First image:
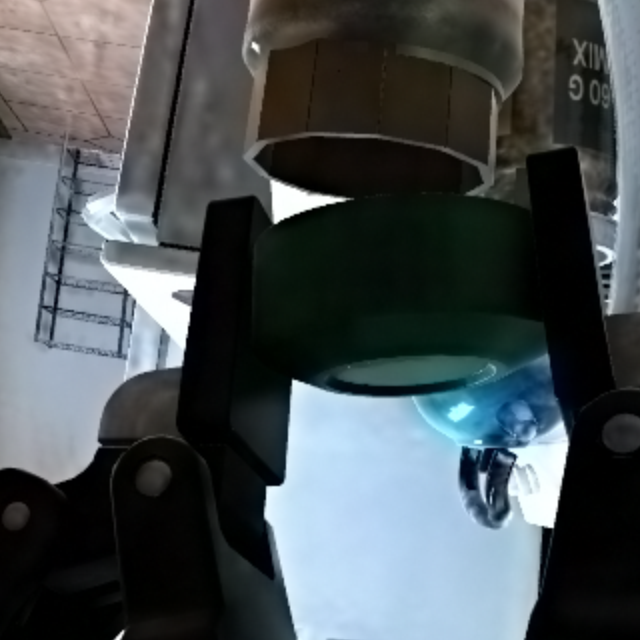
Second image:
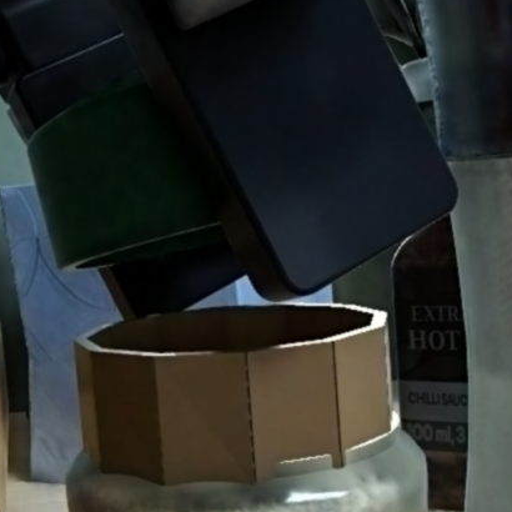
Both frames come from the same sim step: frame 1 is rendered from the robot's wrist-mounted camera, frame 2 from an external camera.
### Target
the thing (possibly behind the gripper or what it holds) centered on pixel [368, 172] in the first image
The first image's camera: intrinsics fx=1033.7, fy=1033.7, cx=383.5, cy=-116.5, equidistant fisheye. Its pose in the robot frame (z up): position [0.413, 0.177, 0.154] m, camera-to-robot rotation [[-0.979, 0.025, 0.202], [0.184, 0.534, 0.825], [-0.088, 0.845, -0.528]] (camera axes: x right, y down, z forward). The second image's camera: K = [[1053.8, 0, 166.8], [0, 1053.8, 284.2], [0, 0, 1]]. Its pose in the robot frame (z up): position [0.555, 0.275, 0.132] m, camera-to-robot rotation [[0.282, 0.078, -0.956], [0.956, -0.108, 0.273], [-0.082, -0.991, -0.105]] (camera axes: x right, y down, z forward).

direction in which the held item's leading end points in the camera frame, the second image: [0.23, 0.97, -0.02]
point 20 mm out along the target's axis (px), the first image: [354, 312]
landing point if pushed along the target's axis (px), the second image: [234, 318]
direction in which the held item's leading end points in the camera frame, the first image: [-0.05, -0.77, 0.64]

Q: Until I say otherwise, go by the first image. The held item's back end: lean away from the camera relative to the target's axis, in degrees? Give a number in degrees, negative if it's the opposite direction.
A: -8

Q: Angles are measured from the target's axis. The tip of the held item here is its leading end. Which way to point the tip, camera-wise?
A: Toward the camera.

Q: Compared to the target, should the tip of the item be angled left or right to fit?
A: Right.
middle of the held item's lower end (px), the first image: [402, 248]
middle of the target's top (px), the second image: [230, 326]
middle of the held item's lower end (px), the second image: [228, 231]
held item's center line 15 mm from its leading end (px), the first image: [408, 352]
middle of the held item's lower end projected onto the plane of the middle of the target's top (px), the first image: [408, 178]

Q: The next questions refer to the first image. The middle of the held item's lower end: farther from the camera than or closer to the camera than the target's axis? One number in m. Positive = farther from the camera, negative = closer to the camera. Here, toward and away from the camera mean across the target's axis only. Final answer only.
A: 0.001

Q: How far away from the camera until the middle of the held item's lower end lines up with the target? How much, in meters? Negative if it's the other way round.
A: -0.001
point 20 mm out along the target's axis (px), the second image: [216, 147]

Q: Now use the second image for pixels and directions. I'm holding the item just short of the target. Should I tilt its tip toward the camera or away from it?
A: Away from the camera.

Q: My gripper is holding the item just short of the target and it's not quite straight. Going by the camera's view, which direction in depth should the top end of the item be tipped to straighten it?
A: Toward the camera
